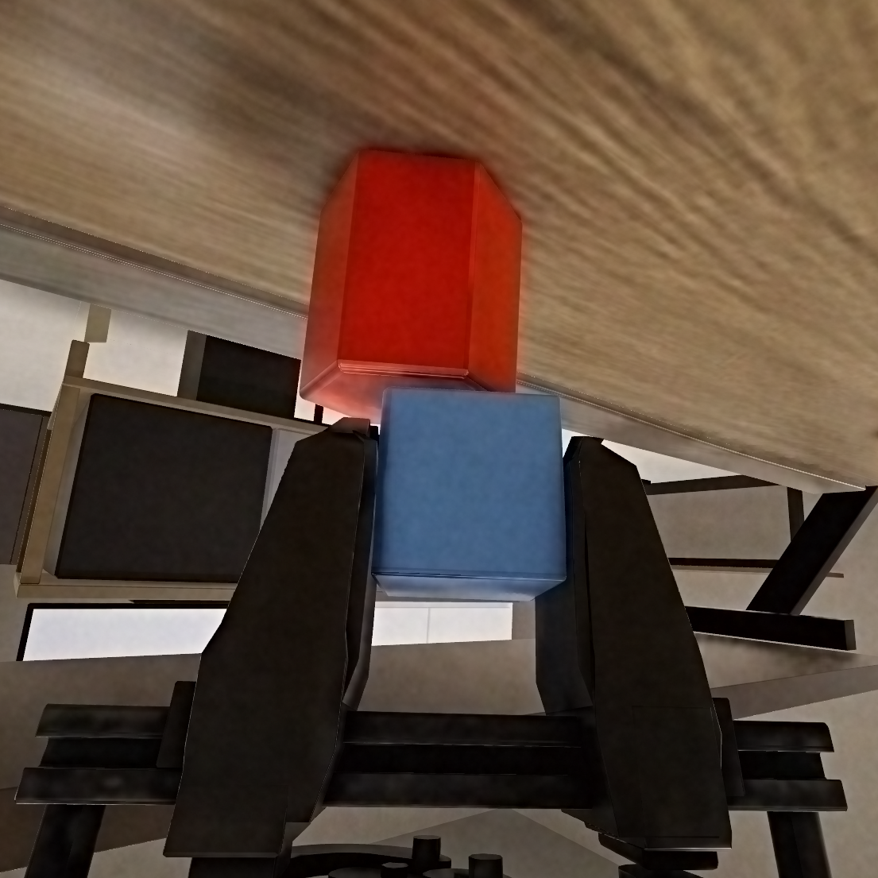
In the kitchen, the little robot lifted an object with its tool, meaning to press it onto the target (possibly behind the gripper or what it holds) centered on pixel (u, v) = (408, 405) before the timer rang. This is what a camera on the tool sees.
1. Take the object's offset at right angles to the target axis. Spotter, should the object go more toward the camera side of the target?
No

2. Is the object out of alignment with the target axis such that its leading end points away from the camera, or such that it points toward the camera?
Away

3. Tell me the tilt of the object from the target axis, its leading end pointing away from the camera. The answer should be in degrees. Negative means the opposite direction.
8

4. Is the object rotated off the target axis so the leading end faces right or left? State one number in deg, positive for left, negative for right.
1

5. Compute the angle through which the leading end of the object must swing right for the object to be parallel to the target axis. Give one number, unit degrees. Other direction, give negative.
1

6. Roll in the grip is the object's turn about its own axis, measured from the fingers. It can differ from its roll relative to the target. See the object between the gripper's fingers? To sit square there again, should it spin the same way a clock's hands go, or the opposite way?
It should spin the same way as a clock's hands, by 3°.

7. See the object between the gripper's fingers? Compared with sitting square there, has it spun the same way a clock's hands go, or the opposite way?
It has spun the opposite way to a clock's hands, by 3°.
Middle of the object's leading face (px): (467, 425)
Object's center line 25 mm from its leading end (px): (462, 565)
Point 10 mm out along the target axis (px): (404, 456)
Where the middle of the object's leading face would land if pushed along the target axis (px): (468, 397)
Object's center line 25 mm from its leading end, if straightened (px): (459, 567)
